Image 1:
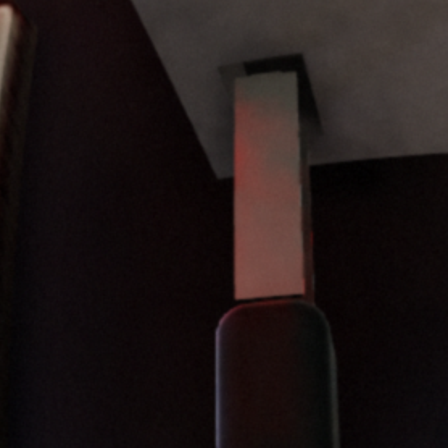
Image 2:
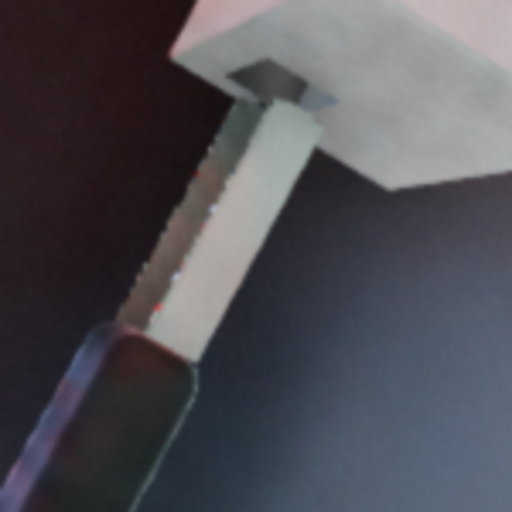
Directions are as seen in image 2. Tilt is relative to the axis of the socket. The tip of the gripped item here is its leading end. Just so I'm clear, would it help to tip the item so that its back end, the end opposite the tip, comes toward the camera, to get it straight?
Yes

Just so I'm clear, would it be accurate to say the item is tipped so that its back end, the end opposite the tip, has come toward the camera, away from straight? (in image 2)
No

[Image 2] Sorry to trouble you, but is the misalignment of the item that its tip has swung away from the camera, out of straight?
No

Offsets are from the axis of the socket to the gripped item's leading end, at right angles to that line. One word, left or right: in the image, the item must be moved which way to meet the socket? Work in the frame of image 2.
left

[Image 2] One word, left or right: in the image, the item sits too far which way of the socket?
right

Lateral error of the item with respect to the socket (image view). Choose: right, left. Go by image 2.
Right

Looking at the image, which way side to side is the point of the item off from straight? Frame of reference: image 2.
Right

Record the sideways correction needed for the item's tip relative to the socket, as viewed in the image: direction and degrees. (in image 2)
Left, 2°

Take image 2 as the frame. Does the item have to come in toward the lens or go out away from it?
out

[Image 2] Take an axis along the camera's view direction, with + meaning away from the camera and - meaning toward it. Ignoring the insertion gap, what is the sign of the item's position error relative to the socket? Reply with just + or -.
-
